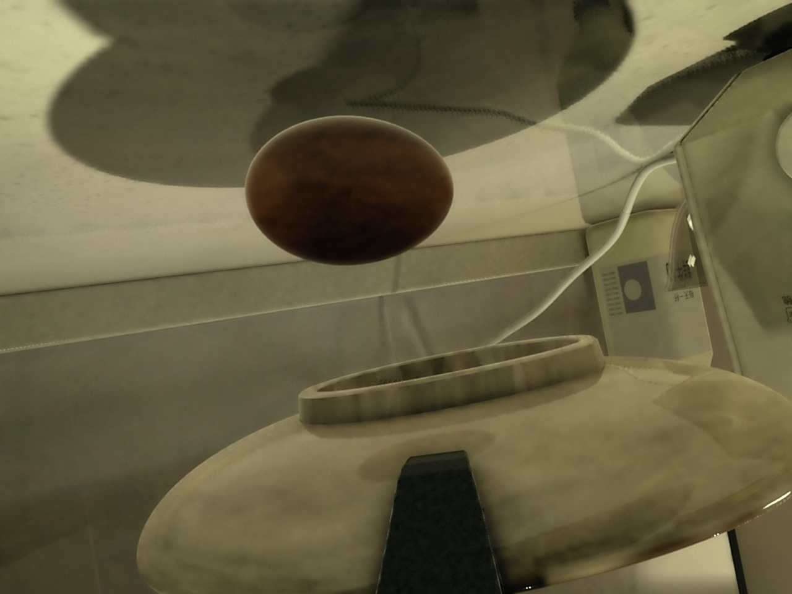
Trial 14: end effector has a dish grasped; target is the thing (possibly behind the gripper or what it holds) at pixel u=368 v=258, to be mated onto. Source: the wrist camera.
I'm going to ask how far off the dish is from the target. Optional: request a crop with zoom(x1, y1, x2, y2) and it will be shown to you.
zoom(270, 100, 740, 570)
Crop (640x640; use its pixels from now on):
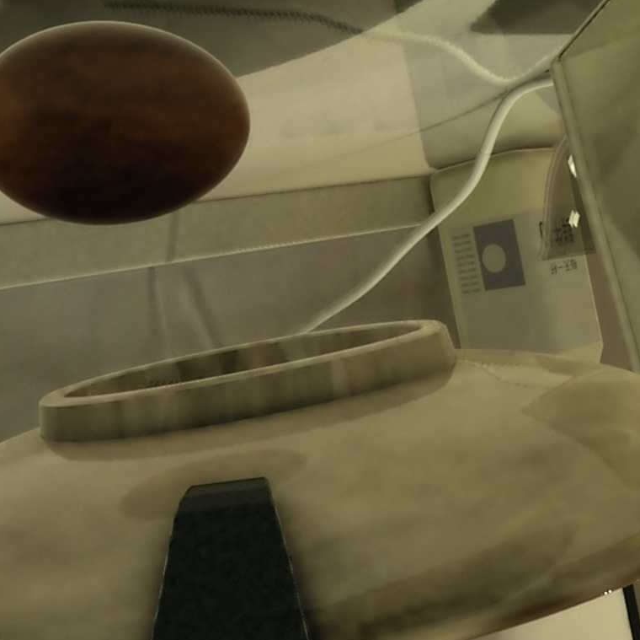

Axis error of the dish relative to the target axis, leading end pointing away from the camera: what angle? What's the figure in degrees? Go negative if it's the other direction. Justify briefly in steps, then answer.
Leading end at (241, 355)
20 mm back along its center line: (259, 447)
If it were straight, that would be at (258, 448)
The difference has a component of 0.1 px away from the camera
At about 0.79 px/mm, that's 0.1 / 0.79 = 0.1 mm
Its tail end leans asin(0.1 / 20) = 0° that way
Final answer: 0

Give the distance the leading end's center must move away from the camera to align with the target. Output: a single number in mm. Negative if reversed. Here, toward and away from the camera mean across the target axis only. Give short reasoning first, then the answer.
Leading end at (241, 355), target at (134, 215)
Gap along the axis ≈ 33.2 mm
Pushed straight on, it lands at (213, 203)
Its miss has a component of 2.7 px away from the camera
Scale that way ≈ 0.49 px/mm
Offset = 2.7 / 0.49 = 5.5 mm
Final answer: -5.5
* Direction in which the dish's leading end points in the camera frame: [-0.19, -0.98, 0.04]
